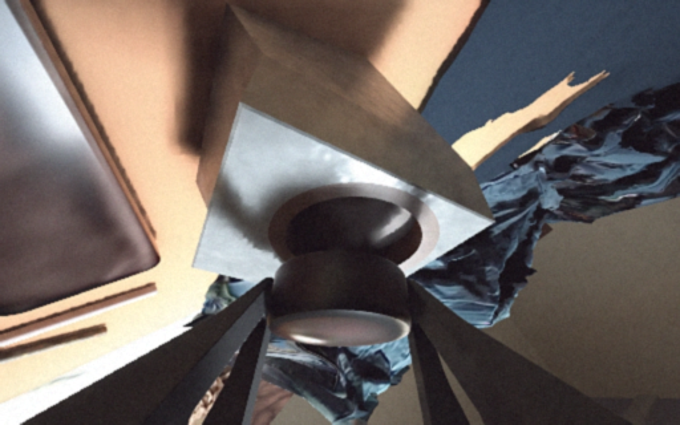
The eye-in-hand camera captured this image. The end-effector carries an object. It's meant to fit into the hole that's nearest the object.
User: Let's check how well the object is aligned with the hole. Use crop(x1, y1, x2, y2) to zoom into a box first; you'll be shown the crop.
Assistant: crop(220, 110, 460, 350)
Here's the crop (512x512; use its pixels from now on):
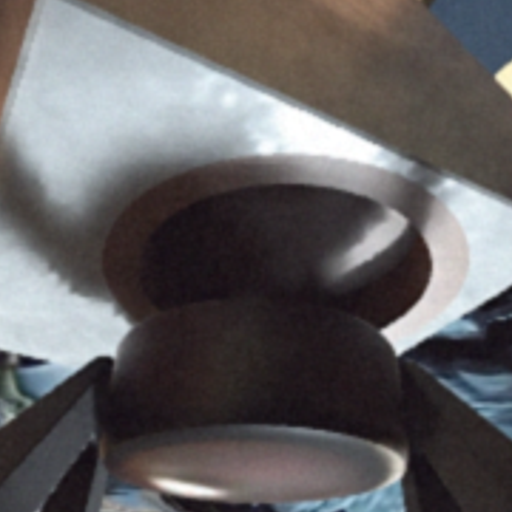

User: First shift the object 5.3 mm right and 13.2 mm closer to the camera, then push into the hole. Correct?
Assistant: No. Tilt the object's rear end 3° closer to the camera, pivoting on its leading end. Then make that move, and slide it straight in.
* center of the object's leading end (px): (256, 364)
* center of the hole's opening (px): (283, 282)
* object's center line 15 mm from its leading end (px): (254, 442)
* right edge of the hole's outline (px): (429, 283)
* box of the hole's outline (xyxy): [138, 183, 431, 351]
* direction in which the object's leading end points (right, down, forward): [0.02, -0.80, 0.60]
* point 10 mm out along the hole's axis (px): (284, 329)

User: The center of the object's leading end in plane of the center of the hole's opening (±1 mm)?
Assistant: no
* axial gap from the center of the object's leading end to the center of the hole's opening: 10.2 mm
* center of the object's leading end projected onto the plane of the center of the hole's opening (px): (257, 318)
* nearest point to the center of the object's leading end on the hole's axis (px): (284, 330)
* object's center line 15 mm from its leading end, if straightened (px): (255, 441)
